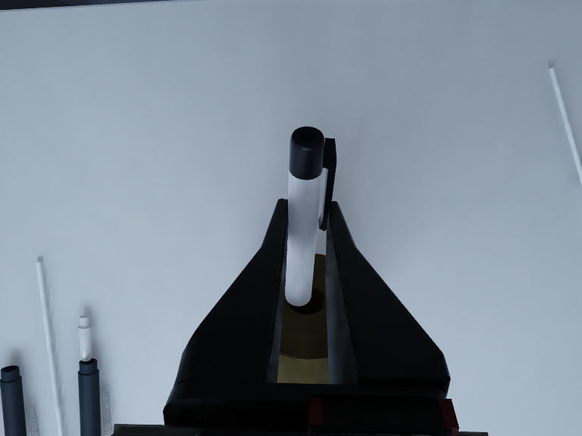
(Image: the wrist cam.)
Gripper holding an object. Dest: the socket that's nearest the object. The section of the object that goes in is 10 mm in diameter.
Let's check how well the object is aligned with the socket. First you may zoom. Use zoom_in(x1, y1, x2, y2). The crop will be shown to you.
zoom_in(250, 200, 390, 340)
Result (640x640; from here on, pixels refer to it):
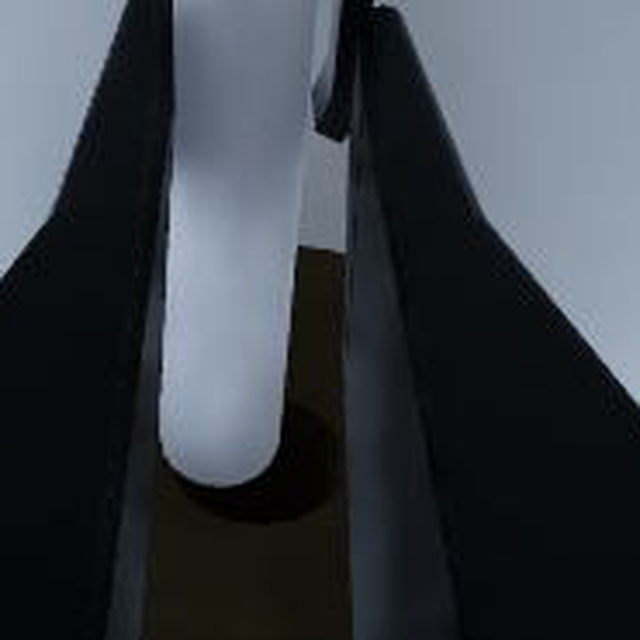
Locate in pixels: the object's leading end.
[219, 437]
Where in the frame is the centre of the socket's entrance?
[257, 458]
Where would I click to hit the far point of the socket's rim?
[260, 395]
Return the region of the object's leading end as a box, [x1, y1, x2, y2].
[159, 388, 279, 488]
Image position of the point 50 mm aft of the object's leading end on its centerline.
[245, 26]
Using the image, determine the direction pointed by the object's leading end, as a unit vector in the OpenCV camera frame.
[-0.03, 0.67, 0.74]
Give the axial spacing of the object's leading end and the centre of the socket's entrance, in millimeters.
3.1 mm
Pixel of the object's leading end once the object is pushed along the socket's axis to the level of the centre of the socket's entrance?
[218, 463]
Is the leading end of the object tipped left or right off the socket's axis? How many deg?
left, 1°
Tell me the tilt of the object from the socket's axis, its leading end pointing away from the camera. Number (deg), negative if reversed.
9
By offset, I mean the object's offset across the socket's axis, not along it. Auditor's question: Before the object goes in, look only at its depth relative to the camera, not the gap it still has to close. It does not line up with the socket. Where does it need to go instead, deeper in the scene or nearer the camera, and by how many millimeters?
Deeper in the scene, 0.8 mm
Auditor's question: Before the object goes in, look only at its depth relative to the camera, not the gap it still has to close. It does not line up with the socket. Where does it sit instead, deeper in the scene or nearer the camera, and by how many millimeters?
Nearer the camera, 0.8 mm
